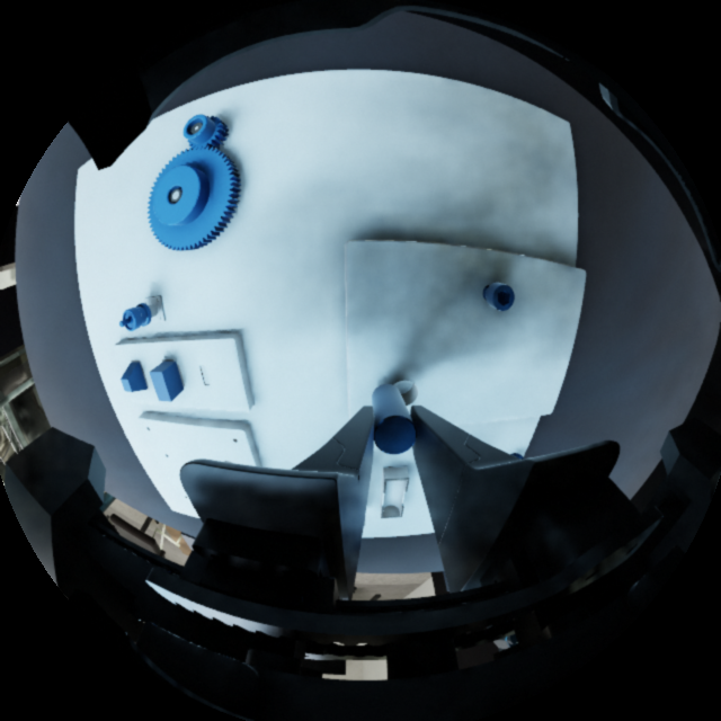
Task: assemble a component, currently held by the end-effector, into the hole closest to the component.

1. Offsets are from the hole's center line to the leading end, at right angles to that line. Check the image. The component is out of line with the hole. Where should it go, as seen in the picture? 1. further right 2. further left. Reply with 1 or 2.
1
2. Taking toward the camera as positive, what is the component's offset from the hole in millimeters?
2.9 mm
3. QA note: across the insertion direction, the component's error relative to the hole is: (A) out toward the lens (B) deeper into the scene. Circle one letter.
A
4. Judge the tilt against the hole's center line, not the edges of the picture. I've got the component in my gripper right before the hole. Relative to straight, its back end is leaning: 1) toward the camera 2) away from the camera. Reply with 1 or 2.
1
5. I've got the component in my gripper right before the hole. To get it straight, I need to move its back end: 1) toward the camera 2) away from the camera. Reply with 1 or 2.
2
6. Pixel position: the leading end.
[386, 398]
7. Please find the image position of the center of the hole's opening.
[403, 393]
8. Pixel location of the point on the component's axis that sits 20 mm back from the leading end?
[389, 410]
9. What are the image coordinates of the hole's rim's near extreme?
[400, 381]
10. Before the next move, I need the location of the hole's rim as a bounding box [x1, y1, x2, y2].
[388, 380, 418, 406]
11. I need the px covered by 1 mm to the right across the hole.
1.8
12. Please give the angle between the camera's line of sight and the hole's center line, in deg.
32°
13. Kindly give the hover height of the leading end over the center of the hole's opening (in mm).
4.4 mm
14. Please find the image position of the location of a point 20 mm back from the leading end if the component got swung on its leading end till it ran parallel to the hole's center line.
[390, 419]
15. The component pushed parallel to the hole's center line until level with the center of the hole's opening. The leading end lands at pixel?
[385, 393]
